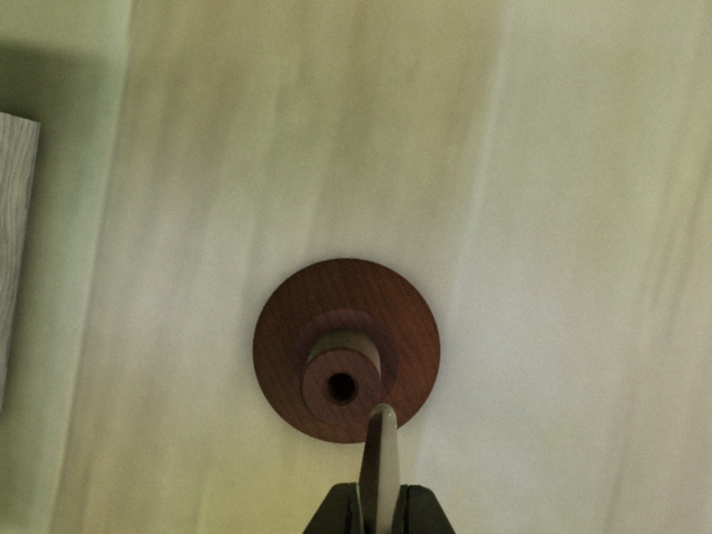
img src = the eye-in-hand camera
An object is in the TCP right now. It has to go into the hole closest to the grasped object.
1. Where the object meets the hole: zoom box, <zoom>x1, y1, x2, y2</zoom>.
<zoom>280, 344, 470, 534</zoom>
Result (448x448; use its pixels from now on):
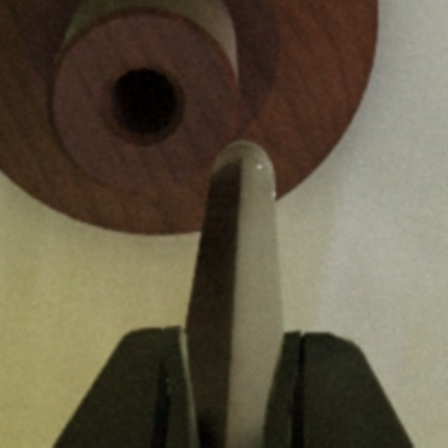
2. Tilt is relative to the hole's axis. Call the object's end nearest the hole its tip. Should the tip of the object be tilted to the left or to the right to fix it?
The tip should be tilted to the left.
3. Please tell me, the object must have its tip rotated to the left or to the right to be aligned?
To the left.
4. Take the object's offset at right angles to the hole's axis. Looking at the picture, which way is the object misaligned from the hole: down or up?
Down
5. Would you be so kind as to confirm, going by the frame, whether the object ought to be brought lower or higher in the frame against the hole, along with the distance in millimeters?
Higher, 4 mm
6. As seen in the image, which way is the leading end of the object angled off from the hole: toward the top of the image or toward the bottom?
bottom
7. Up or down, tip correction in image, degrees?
Up 8°
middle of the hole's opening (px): (142,103)
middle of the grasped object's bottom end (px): (243,166)
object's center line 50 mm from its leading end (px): (239,244)
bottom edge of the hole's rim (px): (142,141)
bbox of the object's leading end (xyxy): [216, 139, 270, 193]
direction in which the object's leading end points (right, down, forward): [0.04, 0.06, 1.00]
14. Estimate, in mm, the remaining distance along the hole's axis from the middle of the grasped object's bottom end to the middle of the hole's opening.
Can't tell exactly when looking along the axis: about 0 to 20 mm. A look from the side would settle it.
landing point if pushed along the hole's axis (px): (240,131)
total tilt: 8°
